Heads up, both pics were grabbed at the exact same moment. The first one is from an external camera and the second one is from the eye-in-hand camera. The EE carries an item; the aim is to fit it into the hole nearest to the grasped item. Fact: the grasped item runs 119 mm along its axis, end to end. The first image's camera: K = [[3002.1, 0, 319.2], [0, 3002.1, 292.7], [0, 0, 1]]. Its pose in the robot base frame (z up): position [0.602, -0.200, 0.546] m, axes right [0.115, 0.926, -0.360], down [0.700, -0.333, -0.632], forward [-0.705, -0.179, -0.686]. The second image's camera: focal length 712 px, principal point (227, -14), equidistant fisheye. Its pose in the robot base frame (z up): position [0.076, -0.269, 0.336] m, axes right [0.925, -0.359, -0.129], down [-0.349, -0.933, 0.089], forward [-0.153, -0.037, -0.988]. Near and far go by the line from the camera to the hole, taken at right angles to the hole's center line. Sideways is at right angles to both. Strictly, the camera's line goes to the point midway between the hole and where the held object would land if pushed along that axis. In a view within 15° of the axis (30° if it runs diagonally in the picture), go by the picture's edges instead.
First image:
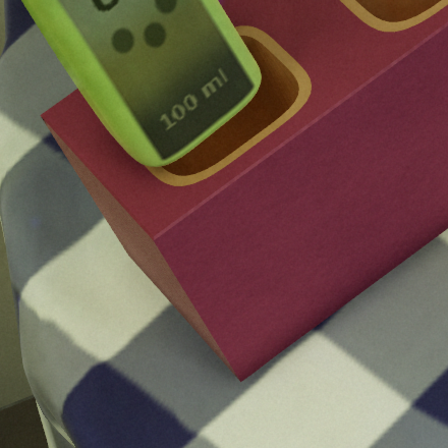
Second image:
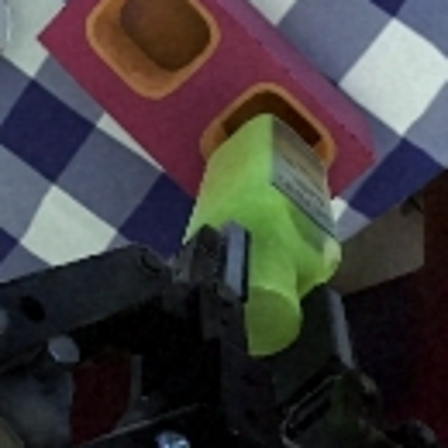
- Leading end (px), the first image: (181, 97)
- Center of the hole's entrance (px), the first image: (212, 104)
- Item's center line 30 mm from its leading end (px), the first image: (130, 22)
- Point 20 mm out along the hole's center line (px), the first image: (181, 50)
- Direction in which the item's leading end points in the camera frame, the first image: [0.39, 0.58, 0.71]
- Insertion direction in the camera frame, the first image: [0.36, 0.63, 0.69]
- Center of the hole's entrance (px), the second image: (267, 148)
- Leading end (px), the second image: (265, 168)
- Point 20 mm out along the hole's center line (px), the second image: (263, 164)
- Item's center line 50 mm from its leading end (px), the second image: (263, 220)
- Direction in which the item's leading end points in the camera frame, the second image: [0.06, -0.11, 0.99]
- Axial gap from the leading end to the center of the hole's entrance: 3.1 mm
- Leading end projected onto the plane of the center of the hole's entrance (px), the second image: (266, 165)
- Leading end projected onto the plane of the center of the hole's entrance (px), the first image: (186, 105)
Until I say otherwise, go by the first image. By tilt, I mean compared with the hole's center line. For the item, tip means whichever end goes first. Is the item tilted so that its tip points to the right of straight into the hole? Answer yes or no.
yes
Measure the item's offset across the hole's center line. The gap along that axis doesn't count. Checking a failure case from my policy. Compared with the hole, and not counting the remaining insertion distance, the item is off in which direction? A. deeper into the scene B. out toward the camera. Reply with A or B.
A
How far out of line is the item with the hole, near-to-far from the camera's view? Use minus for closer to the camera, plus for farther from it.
+4.7 mm
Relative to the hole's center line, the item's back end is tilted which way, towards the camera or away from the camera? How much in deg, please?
Towards, 2°
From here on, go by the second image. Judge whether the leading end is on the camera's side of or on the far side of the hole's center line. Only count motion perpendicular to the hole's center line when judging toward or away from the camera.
Far side
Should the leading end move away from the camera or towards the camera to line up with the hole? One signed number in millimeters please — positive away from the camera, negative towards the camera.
-7.5
